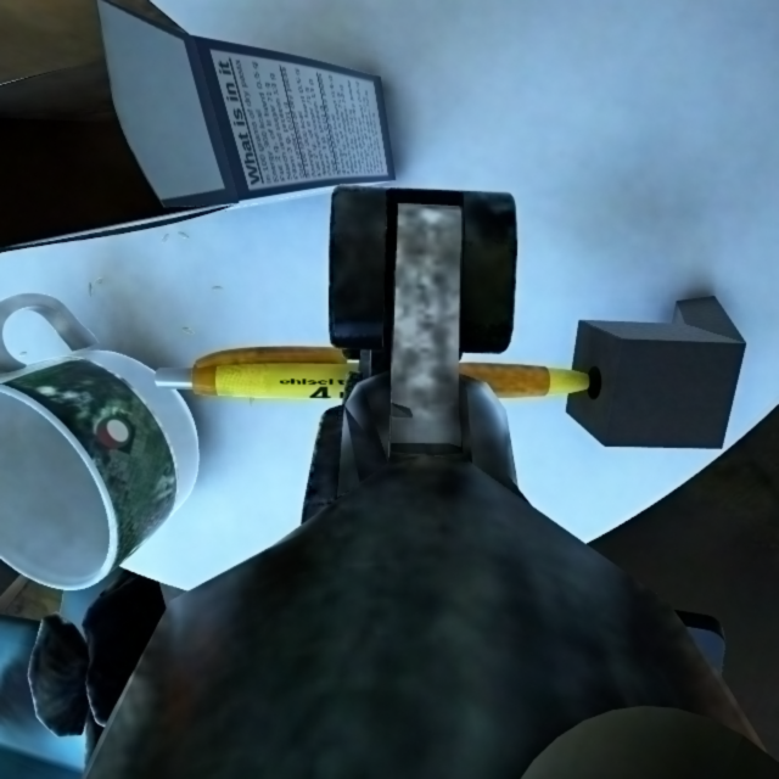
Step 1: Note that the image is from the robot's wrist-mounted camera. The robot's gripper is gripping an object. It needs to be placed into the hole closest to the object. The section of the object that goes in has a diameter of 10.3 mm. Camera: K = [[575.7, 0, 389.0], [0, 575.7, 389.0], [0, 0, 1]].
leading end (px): [587, 381]
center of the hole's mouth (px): [593, 382]
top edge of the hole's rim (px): [594, 365]
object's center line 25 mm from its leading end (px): [514, 381]
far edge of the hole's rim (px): [586, 382]
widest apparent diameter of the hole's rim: 34 px
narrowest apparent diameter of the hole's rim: 15 px
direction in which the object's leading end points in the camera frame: [1.00, 0.00, 0.09]
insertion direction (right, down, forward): [1.00, 0.03, 0.08]
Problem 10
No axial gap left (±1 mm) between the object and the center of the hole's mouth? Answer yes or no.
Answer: yes
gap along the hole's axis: 0.6 mm
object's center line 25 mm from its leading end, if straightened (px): [514, 379]
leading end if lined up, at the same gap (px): [592, 382]
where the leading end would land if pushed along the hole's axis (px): [589, 381]
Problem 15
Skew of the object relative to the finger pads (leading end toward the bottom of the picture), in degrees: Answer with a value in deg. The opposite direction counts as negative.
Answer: 0
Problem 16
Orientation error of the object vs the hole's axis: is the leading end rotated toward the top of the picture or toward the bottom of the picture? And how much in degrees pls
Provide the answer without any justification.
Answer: 1° up
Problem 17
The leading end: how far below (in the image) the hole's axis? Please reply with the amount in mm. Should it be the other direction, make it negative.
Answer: -0.4
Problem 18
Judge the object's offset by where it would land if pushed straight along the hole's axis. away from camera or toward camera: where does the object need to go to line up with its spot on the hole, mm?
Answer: toward camera, 3.7 mm
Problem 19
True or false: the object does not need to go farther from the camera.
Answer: True
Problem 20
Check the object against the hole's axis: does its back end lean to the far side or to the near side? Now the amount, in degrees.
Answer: 1° to the near side
